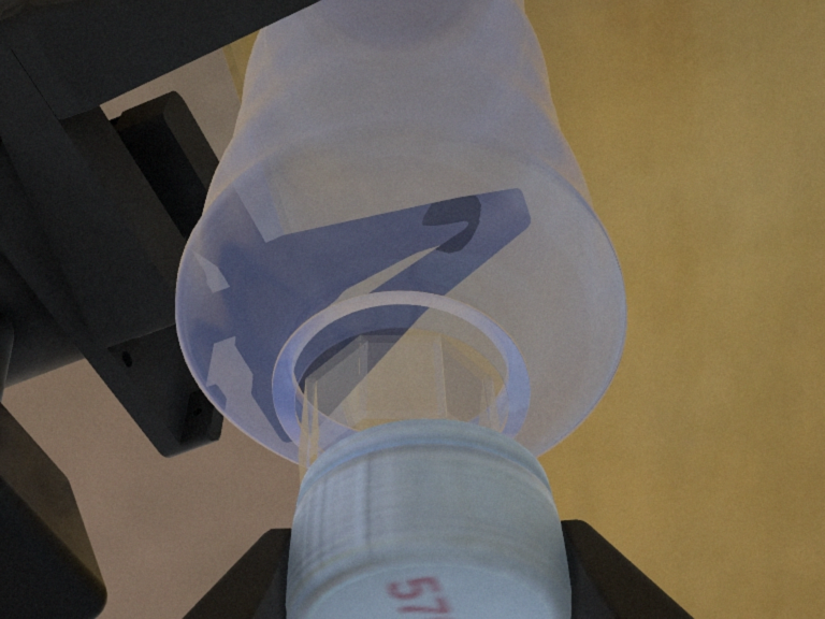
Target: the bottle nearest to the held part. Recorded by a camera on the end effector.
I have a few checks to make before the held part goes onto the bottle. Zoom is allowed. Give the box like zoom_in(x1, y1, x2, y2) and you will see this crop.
zoom_in(250, 199, 670, 619)
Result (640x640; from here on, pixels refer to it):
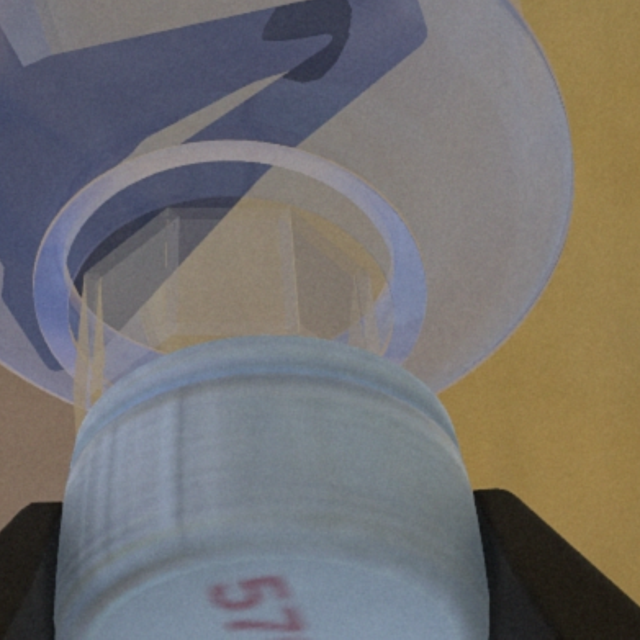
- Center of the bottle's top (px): (229, 435)
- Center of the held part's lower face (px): (265, 457)
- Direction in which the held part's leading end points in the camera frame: [-0.02, -0.67, 0.74]
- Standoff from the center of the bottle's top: 1.9 mm
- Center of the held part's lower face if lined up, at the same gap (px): (229, 452)
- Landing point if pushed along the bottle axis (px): (264, 440)
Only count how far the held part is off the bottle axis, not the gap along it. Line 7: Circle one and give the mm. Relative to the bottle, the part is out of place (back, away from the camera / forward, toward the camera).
Back, away from the camera, 0.7 mm
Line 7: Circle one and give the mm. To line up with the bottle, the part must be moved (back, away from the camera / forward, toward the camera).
Forward, toward the camera, 0.7 mm
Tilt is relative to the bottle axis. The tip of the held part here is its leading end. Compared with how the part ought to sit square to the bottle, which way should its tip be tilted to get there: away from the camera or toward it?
Away from the camera
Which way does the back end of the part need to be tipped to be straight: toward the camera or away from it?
The back end needs to be tipped toward the camera.
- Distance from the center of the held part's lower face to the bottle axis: 3.0 mm
